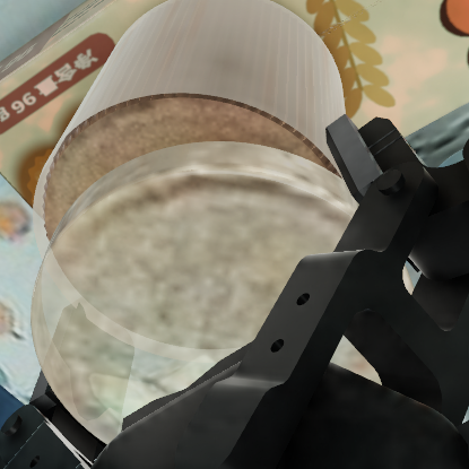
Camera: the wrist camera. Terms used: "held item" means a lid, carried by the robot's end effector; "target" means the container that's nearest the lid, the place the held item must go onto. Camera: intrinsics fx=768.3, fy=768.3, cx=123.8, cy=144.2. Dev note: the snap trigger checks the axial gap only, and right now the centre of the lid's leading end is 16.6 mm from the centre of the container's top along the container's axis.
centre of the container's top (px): (191, 235)
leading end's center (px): (219, 306)
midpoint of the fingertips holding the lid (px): (220, 231)
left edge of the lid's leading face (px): (41, 278)
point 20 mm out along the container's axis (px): (179, 289)
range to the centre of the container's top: 18.6 cm
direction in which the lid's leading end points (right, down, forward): [0.12, -0.41, 0.90]
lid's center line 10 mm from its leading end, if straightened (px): (214, 338)
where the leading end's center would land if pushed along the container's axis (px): (226, 261)
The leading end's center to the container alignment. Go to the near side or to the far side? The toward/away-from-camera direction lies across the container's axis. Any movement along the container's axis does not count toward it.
near side
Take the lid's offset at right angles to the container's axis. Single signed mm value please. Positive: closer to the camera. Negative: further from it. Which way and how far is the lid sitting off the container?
-6
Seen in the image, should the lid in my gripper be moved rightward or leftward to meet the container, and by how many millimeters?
Leftward, 9 mm
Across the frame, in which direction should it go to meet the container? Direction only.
left
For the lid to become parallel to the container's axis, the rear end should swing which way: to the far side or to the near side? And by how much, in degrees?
far side, 6°
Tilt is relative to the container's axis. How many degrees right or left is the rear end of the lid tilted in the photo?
4° right.
